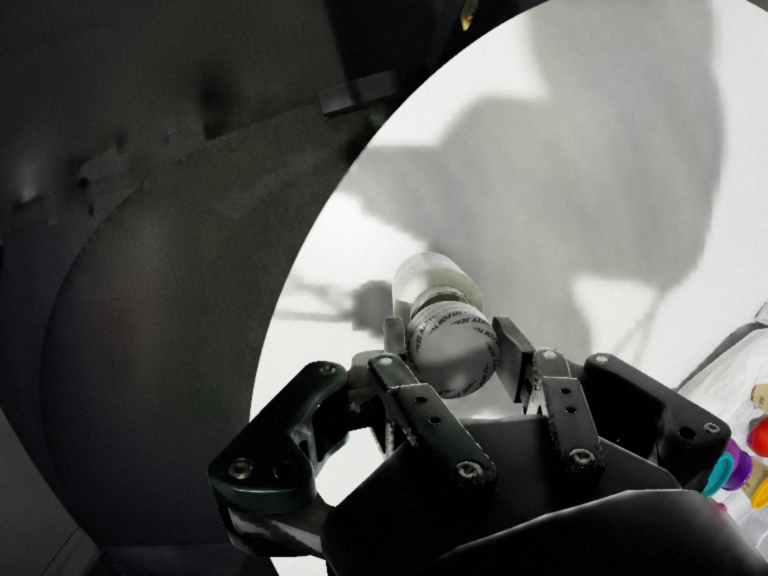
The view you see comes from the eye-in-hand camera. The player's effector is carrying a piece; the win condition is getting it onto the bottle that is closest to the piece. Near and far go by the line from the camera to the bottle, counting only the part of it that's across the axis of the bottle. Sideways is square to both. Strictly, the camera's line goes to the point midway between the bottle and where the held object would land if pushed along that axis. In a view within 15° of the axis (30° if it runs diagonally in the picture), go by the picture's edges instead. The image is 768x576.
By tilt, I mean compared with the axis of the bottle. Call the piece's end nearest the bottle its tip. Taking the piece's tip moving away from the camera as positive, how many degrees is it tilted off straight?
-4.1°
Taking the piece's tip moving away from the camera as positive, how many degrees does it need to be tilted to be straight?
4.1°
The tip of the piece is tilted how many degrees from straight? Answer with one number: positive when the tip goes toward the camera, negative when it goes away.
+4.1°
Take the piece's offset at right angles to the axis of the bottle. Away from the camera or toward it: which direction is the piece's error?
Away from the camera.
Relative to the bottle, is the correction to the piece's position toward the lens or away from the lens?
Toward the lens
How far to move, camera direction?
3.8 mm toward the camera.
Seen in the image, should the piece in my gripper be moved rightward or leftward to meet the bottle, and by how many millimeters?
Rightward, 2.3 mm
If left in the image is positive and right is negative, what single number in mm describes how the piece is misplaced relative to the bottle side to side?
+2.3 mm
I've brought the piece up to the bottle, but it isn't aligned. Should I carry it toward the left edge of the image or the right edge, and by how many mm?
The right edge, 2.3 mm
